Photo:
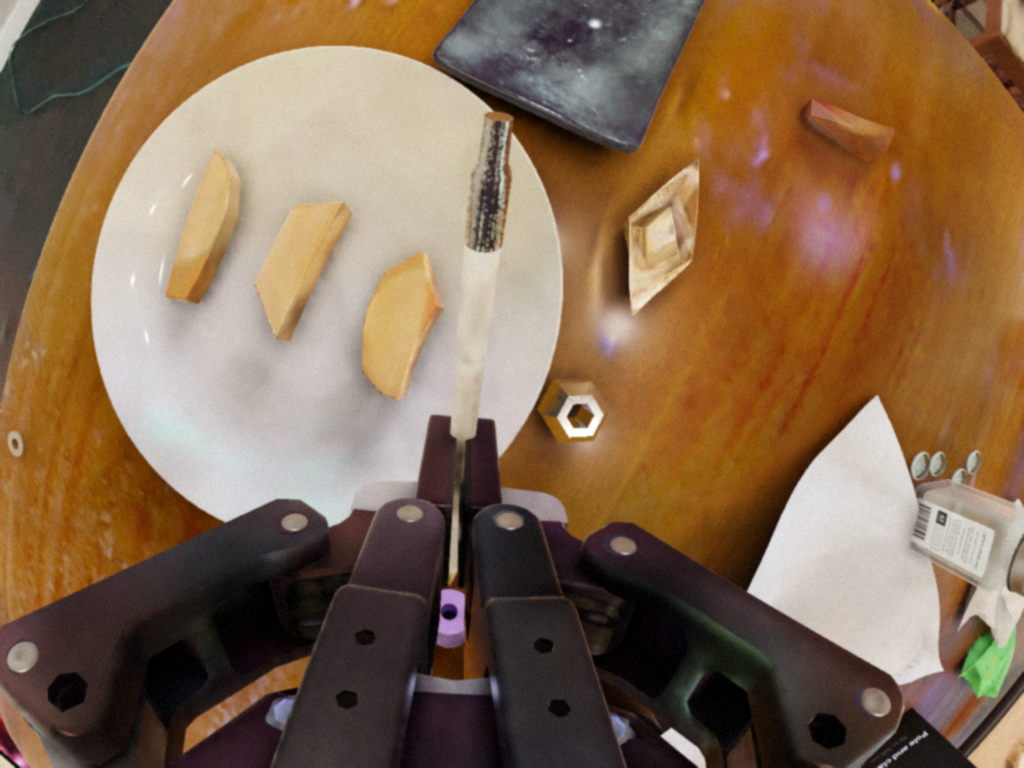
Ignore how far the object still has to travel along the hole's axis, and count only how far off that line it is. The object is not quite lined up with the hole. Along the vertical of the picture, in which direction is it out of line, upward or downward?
Upward
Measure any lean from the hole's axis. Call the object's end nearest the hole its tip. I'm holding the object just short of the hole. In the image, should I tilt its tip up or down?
Up
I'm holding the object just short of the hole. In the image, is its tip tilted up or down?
Down
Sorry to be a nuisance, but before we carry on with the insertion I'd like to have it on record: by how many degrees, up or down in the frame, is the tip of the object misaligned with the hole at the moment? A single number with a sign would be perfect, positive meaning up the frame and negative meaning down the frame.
-3.9°
